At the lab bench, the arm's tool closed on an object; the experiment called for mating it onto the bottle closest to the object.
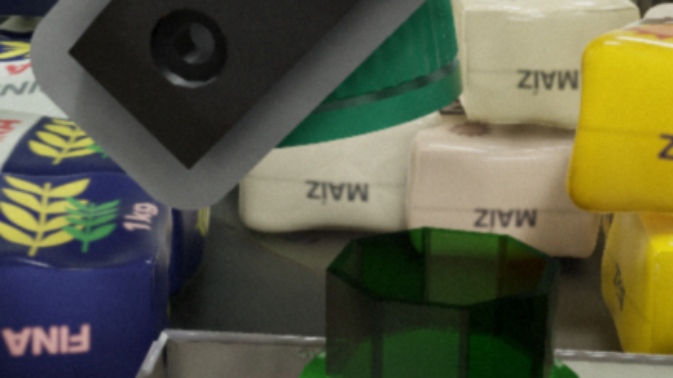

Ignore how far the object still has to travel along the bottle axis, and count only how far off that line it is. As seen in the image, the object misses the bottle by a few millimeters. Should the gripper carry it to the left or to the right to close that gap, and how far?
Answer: To the right, 14 mm

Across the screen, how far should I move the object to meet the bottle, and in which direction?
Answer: 14 mm to the right

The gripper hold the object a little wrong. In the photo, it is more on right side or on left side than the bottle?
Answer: Left side

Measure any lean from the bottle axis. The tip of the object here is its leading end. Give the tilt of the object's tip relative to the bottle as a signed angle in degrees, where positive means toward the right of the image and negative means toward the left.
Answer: +9°

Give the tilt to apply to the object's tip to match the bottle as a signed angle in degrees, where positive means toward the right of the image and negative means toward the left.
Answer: -9°

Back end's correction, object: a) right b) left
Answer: a
